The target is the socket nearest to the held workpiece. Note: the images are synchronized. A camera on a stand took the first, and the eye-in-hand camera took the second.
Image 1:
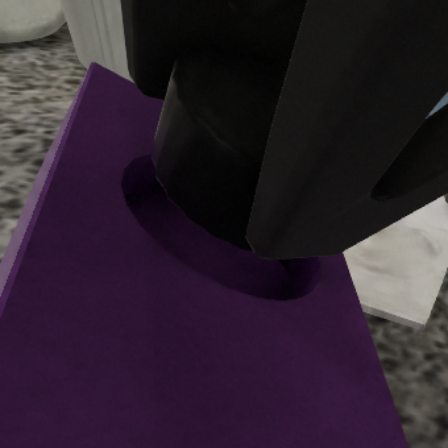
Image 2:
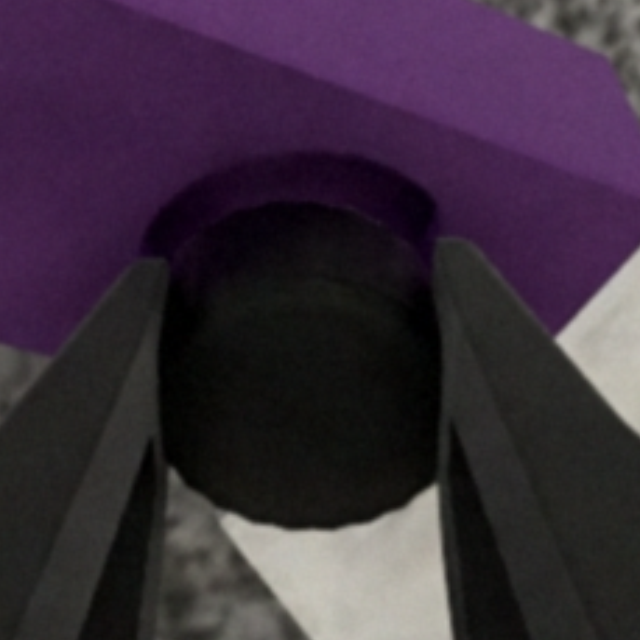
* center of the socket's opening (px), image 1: (233,223)
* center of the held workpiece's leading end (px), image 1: (253,185)
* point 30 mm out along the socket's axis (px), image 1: (348,56)
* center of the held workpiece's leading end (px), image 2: (299,318)
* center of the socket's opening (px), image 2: (296,265)
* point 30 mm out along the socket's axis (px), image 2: (334,558)
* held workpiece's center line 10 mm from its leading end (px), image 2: (300,392)
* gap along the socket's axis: 0.8 cm
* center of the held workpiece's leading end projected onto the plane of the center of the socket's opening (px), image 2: (291,255)
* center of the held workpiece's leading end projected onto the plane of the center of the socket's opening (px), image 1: (226,225)
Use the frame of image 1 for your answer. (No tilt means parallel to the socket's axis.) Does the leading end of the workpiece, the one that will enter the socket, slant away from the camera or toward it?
away
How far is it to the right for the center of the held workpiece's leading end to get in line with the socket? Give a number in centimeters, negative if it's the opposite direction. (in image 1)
0.1
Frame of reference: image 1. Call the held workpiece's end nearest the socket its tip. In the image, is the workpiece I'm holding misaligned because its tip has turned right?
Yes
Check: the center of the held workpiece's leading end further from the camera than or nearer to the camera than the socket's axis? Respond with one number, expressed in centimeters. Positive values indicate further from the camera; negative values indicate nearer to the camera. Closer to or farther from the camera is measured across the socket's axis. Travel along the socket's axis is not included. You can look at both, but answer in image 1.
-0.1
